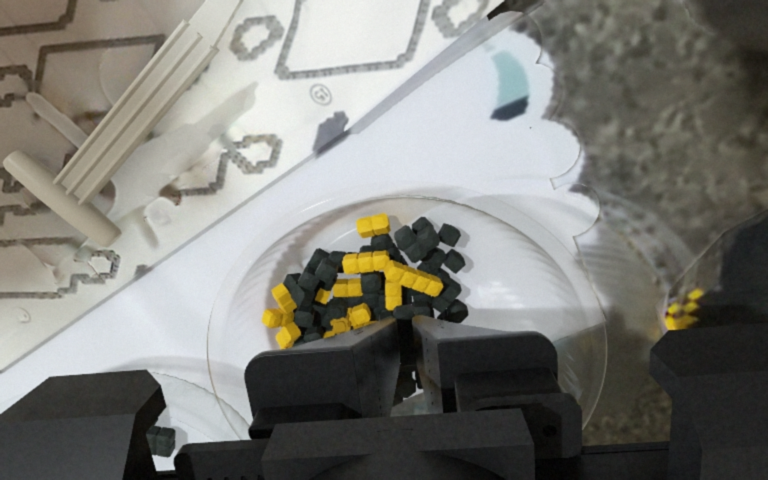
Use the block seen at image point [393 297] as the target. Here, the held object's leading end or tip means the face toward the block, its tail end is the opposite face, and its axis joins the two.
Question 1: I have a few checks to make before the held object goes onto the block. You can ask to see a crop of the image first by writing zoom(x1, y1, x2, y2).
zoom(340, 260, 480, 400)
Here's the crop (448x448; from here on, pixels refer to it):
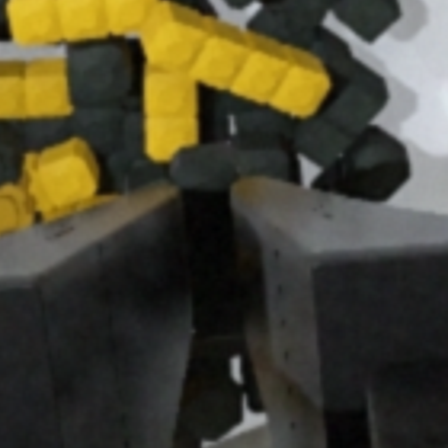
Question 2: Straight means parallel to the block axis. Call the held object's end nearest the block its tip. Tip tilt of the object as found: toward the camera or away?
As found, the tip is tilted 10° away from the camera.
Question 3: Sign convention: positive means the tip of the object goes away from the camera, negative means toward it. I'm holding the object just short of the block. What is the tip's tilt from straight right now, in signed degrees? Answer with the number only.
10
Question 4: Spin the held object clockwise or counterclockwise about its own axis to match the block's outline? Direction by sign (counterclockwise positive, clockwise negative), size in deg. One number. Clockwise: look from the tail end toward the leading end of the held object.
-6
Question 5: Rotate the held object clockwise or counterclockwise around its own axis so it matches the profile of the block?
Clockwise
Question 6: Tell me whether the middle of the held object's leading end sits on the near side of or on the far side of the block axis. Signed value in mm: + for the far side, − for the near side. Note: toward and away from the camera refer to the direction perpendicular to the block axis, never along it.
-0.5
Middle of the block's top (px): (171, 120)
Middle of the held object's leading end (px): (213, 229)
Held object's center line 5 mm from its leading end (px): (213, 245)
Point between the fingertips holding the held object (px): (216, 208)
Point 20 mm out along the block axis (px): (168, 193)
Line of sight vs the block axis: 29°
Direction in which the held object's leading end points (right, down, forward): [0.05, -0.21, 0.98]
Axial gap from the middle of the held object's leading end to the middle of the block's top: 29.1 mm
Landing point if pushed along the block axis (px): (211, 118)
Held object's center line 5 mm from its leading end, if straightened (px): (214, 251)
